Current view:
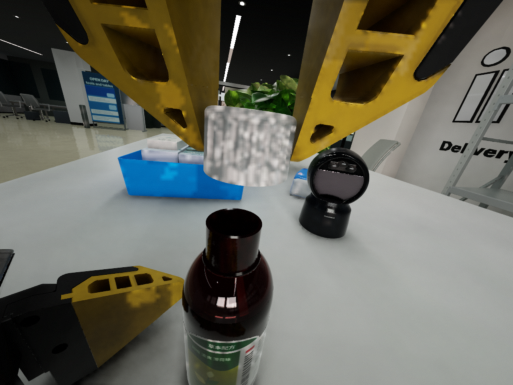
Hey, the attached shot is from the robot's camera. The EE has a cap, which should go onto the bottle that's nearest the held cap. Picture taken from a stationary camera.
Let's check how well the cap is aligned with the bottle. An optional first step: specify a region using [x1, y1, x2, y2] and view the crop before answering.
[150, 60, 380, 290]
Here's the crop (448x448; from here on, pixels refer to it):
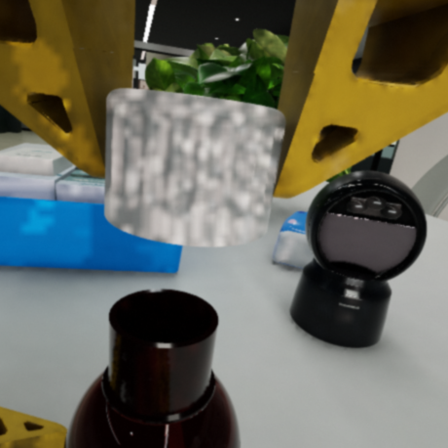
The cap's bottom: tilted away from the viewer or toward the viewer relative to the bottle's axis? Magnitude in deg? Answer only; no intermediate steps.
0.6° away
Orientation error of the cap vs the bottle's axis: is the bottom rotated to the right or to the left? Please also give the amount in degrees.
0.3° left
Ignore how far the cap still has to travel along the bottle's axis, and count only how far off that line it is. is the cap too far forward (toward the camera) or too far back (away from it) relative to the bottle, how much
too far forward, 8.0 mm
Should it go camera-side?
No.
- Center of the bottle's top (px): [165, 314]
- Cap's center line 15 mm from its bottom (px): [195, 132]
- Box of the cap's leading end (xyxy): [104, 198, 266, 247]
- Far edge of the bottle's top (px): [167, 288]
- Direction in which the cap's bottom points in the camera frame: [-0.12, 0.92, 0.38]
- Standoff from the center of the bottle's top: 26.0 mm
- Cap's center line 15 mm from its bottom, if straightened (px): [195, 132]
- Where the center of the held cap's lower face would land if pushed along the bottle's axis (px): [176, 335]
